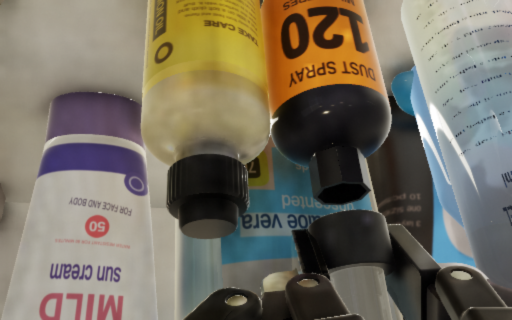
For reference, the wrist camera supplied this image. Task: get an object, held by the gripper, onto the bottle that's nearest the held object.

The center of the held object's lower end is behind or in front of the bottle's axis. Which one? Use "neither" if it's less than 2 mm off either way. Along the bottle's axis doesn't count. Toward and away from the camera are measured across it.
In front
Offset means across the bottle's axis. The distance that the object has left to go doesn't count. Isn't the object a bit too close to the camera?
Yes
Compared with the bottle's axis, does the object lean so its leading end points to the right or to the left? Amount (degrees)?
0°
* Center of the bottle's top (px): [342, 194]
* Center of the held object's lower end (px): [346, 224]
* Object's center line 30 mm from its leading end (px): [362, 315]
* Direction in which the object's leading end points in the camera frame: [-0.08, -0.87, 0.49]
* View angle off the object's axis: 70°
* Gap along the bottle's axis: 14.2 mm
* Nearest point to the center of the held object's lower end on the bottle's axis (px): [348, 230]
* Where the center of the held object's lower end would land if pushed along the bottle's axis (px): [339, 186]
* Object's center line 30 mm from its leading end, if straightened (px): [362, 315]
